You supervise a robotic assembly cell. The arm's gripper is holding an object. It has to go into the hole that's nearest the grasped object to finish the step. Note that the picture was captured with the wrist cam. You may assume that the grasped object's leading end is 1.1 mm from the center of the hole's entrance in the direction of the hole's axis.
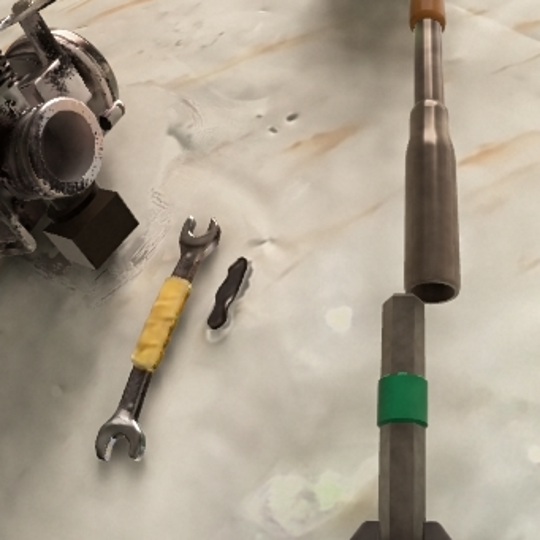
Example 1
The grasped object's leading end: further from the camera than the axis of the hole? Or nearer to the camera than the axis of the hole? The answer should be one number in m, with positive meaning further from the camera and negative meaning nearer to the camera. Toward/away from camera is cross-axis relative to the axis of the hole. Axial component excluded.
0.0017

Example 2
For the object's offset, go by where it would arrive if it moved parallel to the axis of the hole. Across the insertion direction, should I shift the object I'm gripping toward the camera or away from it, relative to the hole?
I should shift it toward the camera.

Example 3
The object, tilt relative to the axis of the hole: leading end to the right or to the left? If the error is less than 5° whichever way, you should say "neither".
neither

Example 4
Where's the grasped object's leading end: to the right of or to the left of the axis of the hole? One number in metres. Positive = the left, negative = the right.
0.0062

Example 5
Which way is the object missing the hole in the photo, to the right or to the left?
It's missing it to the left.
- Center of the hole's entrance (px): [432, 292]
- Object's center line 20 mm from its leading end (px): [402, 387]
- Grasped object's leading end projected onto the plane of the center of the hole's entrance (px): [403, 296]
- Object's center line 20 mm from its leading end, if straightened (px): [403, 389]
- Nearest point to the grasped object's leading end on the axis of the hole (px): [432, 297]
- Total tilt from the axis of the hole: 2°
